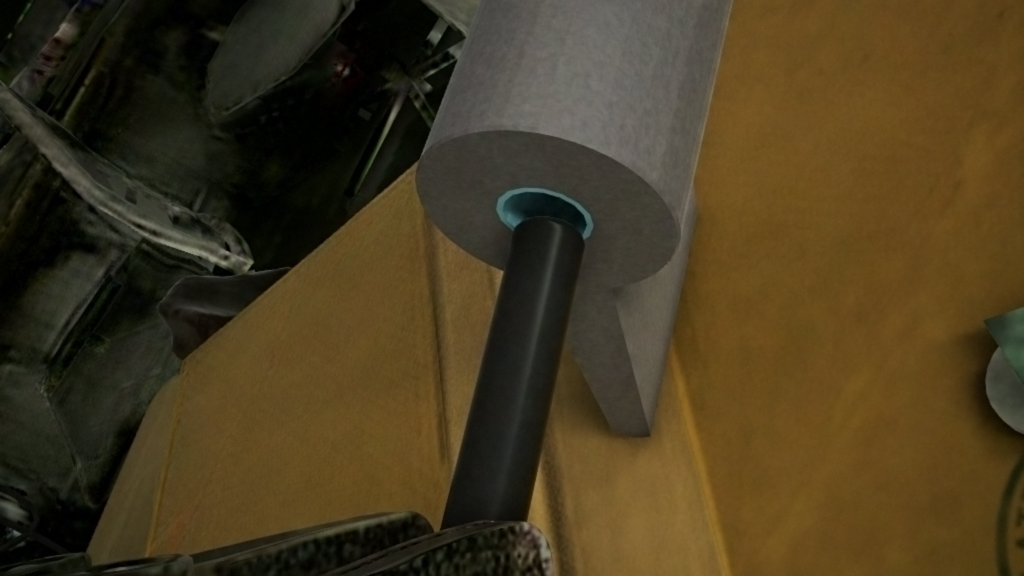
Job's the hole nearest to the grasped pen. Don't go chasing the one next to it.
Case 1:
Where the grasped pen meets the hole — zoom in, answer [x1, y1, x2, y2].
[330, 90, 700, 460]
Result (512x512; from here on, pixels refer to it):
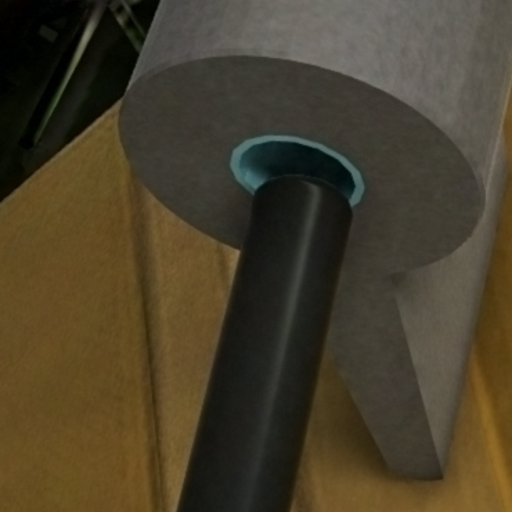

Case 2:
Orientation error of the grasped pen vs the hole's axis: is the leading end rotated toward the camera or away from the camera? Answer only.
toward

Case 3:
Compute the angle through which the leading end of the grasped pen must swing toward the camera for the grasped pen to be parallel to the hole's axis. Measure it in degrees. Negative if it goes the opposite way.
-3

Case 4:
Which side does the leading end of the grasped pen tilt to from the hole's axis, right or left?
left

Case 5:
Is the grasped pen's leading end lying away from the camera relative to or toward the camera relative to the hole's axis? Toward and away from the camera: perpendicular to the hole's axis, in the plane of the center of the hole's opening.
away

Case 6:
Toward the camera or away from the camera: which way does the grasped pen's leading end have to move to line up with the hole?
toward

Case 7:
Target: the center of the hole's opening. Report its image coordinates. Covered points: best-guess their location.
[296, 176]

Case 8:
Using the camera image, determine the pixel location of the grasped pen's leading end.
[305, 193]

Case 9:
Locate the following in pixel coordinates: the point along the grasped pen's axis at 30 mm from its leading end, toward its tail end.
[245, 458]

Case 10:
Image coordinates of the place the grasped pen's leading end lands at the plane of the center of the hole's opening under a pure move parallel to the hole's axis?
[308, 183]

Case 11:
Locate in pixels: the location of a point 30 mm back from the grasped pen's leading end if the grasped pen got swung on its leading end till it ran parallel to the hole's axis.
[230, 449]
